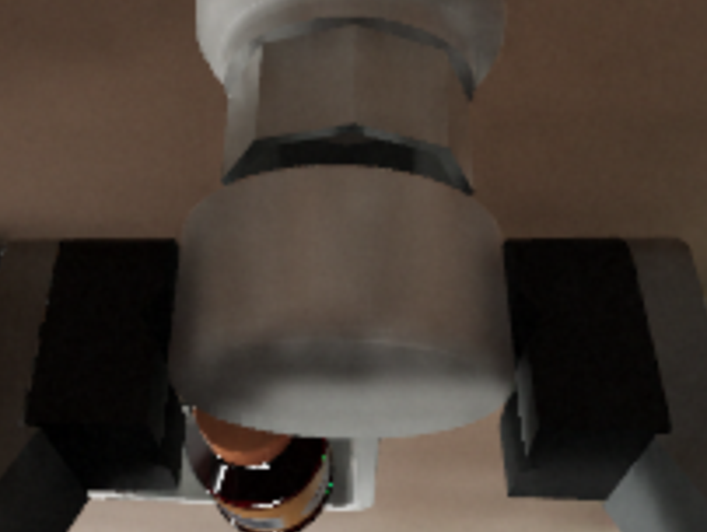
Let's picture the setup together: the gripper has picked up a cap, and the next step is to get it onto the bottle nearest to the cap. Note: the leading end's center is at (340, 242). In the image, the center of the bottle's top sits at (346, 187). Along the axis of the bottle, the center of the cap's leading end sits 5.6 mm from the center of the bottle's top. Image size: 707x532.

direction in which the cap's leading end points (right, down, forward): [0.05, -0.82, 0.57]
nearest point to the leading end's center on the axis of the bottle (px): (345, 241)
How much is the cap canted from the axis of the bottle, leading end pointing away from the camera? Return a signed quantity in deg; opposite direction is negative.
2
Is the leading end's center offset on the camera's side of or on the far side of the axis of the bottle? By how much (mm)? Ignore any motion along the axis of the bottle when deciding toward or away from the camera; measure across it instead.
far side, 0.3 mm
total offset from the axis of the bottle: 0.6 mm
